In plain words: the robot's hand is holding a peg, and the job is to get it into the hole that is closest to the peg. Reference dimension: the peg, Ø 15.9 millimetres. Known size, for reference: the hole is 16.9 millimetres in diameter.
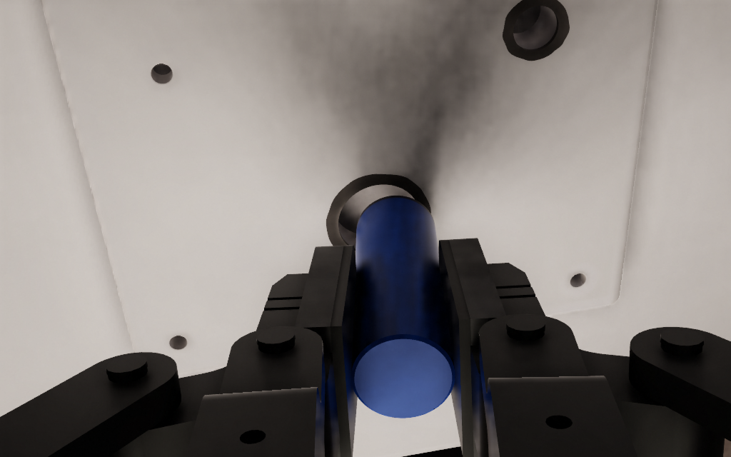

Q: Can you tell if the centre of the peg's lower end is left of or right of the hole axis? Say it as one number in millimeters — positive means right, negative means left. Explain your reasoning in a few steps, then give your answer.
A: Leading end at (395, 229), hole at (379, 220)
Gap along the axis ≈ 4.6 mm
Pushed straight in, it lands at (391, 218)
Its miss has a component of 12.2 px right
Scale that way ≈ 4.84 px/mm
Offset = 12.2 / 4.84 = 2.5 mm
Answer: 2.5
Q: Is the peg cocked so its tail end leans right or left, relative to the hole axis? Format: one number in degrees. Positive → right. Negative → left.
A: -8
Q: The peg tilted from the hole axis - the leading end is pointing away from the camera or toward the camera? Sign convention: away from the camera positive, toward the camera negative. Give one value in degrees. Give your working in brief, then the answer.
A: If it were straight, the peg would be seen about 35° from end-on
It's seen about 28° from end-on
Its tail end leans 35 - 28 = 7° toward the camera, so its leading end points away from the camera
Answer: 7
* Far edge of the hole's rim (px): (391, 252)
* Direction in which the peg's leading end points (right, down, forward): [0.01, -0.46, 0.89]
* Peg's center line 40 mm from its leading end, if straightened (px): (445, 359)
